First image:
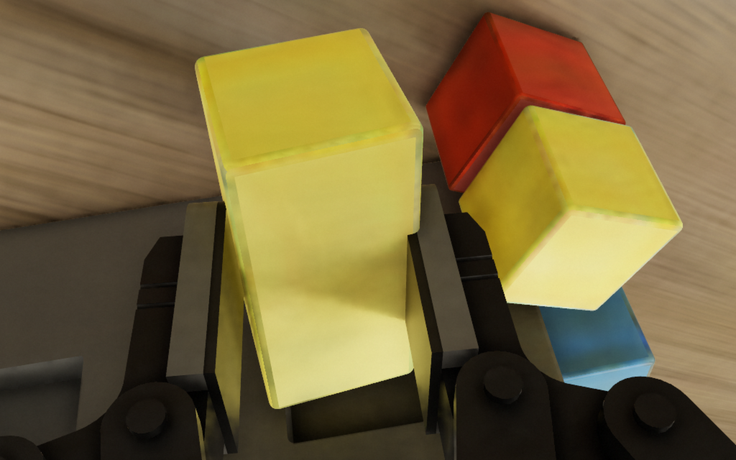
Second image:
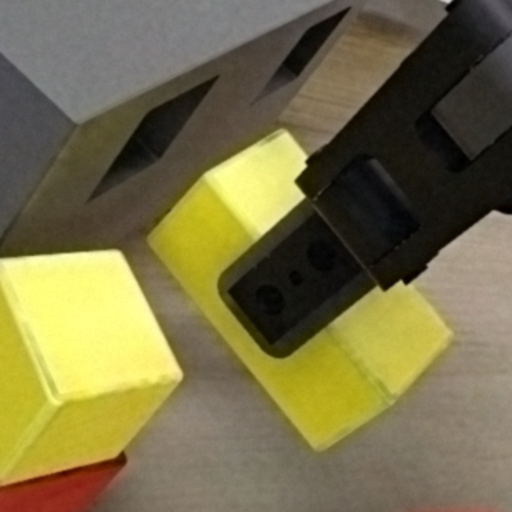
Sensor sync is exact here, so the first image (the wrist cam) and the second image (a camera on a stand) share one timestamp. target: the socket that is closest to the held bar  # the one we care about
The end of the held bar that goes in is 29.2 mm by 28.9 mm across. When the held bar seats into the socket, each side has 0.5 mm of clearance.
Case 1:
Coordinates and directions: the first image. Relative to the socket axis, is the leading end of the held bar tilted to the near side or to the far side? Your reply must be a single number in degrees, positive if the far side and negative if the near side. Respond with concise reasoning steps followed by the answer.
Leading end at (326, 336)
50 mm back along its center line: (307, 148)
If it were straight, that would be at (288, 174)
The difference has a component of 23.7 px to the far side
At about 4.58 px/mm, that's 23.7 / 4.58 = 5.2 mm
Its rear end leans asin(5.2 / 50) = 6° that way, so its leading end points to the near side
Final answer: -6
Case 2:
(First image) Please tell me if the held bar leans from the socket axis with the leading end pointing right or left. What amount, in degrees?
4° left
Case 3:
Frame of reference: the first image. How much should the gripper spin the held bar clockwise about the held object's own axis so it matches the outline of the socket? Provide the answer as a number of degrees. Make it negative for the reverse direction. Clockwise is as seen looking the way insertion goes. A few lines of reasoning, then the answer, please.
Across its leading end, its midline runs from (257, 354) to (393, 319)
Matched to the socket, that would run from (255, 345) to (395, 328)
So it's rolled about 9° counterclockwise
Final answer: 9
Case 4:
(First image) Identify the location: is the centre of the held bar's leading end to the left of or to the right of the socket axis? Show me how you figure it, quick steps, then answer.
Leading end at (326, 336), socket at (349, 369)
Gap along the axis ≈ 16.1 mm
Pushed straight in, it lands at (334, 372)
Its miss has a component of 15.4 px left
Scale that way ≈ 4.48 px/mm
Offset = 15.4 / 4.48 = 3.4 mm
Final answer: left
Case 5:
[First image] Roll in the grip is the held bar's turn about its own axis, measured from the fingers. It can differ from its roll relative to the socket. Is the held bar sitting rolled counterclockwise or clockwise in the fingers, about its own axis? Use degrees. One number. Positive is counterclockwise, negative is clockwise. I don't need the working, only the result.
12
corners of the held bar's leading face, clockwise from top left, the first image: (244, 302), (372, 270), (416, 374), (272, 414)
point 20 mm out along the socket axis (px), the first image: (340, 323)
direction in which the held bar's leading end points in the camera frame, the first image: [0.02, 0.70, 0.71]
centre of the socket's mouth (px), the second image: (153, 137)
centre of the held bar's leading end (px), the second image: (214, 181)
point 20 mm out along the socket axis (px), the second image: (219, 199)
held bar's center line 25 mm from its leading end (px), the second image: (285, 268)
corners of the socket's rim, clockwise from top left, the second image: (147, 111), (221, 73), (159, 160), (83, 205)
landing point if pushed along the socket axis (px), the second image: (162, 132)
